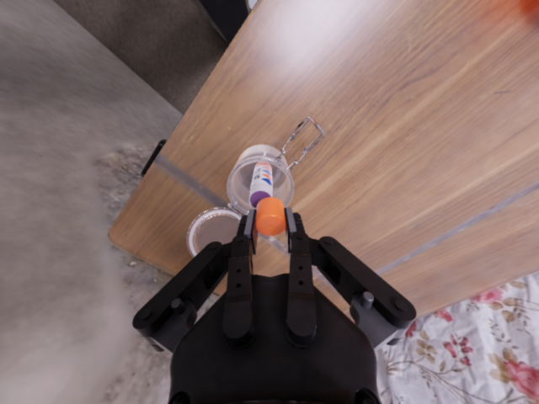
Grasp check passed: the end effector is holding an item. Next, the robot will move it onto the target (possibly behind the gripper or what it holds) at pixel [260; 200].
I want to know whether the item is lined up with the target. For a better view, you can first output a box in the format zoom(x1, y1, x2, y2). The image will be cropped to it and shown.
zoom(210, 160, 310, 260)
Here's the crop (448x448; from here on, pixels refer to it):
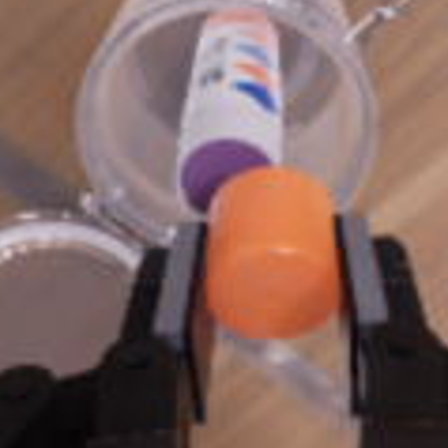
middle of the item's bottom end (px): (271,215)
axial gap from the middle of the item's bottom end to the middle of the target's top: 14 mm
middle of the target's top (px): (228,182)
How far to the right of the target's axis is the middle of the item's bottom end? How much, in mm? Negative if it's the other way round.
+10
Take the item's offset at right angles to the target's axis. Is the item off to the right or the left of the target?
It's off to the right.
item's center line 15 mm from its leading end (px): (272,263)
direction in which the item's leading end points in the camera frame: [-0.01, -0.62, 0.78]
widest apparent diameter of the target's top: 106 px
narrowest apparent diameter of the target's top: 91 px
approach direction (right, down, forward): [-0.01, -0.50, 0.87]
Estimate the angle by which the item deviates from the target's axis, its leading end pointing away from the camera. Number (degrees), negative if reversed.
-9
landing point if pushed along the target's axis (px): (271,184)
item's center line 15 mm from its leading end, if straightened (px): (272,254)
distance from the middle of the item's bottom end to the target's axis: 10 mm
